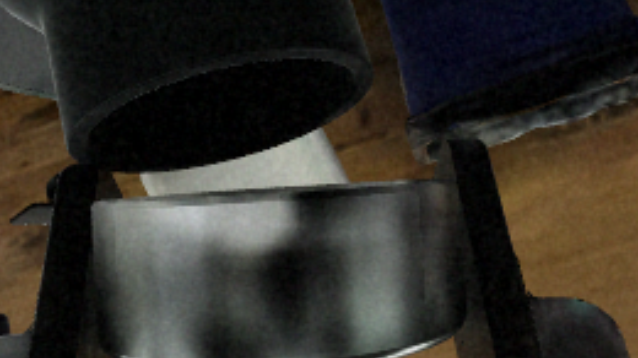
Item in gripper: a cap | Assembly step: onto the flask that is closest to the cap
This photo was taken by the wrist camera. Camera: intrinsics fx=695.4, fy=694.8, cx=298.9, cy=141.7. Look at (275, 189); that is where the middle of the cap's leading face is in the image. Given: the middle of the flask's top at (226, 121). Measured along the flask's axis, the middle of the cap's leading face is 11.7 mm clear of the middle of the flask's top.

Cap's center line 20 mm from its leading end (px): (283, 315)
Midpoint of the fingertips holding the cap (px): (275, 158)
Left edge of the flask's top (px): (72, 161)
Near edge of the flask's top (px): (206, 62)
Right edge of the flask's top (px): (375, 82)
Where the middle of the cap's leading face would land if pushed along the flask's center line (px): (257, 121)
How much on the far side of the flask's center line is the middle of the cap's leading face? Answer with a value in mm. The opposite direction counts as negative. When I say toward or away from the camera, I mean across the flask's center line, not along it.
4
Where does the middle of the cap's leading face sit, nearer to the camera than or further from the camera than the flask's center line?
Further
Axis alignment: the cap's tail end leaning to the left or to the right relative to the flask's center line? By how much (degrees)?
Left, 12°
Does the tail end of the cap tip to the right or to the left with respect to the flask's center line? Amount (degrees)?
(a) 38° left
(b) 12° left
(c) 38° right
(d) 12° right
b
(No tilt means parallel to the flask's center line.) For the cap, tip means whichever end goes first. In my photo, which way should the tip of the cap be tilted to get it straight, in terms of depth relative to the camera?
Away from the camera
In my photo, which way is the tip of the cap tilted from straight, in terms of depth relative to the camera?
Toward the camera
